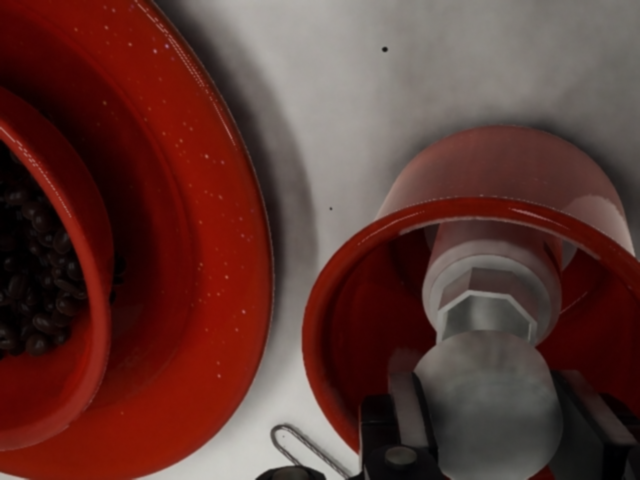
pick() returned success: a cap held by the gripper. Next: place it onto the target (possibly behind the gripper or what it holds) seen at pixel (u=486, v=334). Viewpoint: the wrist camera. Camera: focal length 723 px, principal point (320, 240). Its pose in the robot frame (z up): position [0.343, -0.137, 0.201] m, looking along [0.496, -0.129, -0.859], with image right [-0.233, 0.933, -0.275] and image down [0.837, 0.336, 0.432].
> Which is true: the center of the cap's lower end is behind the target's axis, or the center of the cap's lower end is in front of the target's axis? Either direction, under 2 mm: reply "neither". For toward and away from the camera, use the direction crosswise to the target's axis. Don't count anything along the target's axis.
neither
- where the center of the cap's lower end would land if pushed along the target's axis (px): (487, 333)
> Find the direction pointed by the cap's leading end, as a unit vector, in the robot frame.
[0.13, -0.23, -0.96]
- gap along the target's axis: 24.3 mm
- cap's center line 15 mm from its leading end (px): (492, 434)
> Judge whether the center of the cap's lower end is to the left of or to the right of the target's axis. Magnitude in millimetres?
right, 0.3 mm
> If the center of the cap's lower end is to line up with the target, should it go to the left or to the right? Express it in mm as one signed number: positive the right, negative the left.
-0.3
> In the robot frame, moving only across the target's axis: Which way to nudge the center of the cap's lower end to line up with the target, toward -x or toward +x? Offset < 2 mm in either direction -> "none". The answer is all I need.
none
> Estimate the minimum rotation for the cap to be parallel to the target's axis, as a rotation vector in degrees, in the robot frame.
[13, 8, 0]
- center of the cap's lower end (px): (479, 391)
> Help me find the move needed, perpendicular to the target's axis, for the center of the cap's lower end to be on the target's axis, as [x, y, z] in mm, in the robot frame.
[0.4, -0.3, 0.0]
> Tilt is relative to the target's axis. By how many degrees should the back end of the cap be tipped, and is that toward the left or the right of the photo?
15°, toward the left.
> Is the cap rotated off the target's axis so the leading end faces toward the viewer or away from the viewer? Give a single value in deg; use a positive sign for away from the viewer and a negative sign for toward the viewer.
4
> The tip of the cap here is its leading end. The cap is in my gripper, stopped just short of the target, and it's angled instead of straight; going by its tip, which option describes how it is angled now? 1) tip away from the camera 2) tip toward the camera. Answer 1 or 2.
1
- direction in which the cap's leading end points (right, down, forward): [0.02, -0.39, 0.92]
